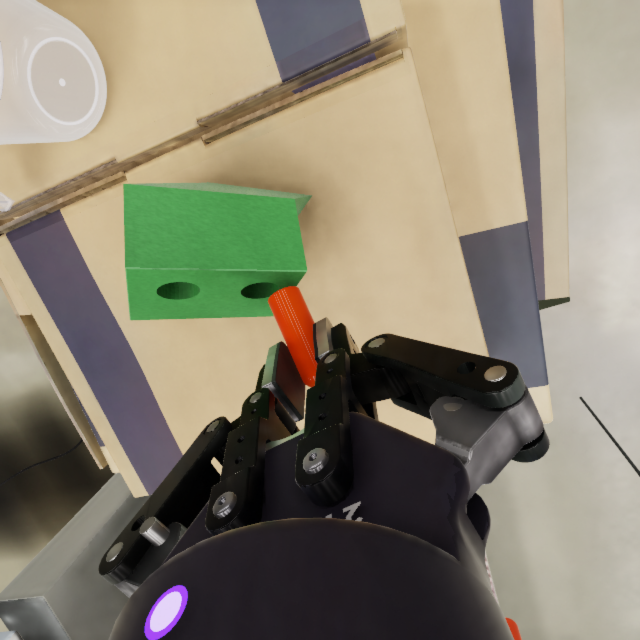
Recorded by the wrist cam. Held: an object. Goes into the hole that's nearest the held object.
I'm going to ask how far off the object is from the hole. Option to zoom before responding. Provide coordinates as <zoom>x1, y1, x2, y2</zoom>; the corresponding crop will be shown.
<zoom>180, 260, 350, 430</zoom>
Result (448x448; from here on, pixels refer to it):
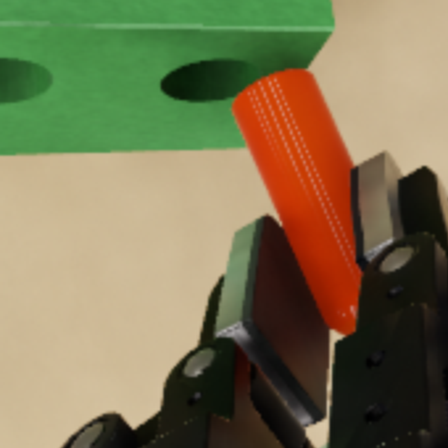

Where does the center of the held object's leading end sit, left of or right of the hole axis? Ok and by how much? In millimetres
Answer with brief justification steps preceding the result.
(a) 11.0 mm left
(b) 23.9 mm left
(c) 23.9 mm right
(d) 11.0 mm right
Leading end at (272, 92), hole at (211, 81)
Gap along the axis ≈ 6.1 mm
Pushed straight in, it lands at (267, 62)
Its miss has a component of 58.5 px right
Scale that way ≈ 5.34 px/mm
Offset = 58.5 / 5.34 = 11.0 mm
Final answer: d

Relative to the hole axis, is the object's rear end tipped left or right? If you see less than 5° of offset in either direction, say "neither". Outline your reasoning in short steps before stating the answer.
Leading end at (272, 92)
30 mm back along its center line: (336, 235)
If it were straight, that would be at (296, 247)
The difference has a component of 41.4 px right
At about 5.67 px/mm, that's 41.4 / 5.67 = 7.3 mm
Its rear end leans asin(7.3 / 30) = 14° that way, so its leading end points left
Final answer: Right

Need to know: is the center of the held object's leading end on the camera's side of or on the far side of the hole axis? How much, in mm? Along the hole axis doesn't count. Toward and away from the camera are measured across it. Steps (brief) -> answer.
Leading end at (272, 92), hole at (211, 81)
Gap along the axis ≈ 6.1 mm
Pushed straight in, it lands at (267, 62)
Its miss has a component of 11.3 px towards the camera
Scale that way ≈ 2.2 px/mm
Offset = 11.3 / 2.2 = 5.1 mm
Final answer: Camera's side, 5.1 mm

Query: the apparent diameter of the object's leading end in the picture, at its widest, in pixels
90 px

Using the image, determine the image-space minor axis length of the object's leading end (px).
35 px

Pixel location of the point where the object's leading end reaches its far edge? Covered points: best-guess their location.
(274, 110)

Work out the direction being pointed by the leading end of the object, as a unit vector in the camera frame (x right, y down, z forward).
[-0.40, -0.86, 0.31]

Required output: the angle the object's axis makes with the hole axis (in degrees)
14°
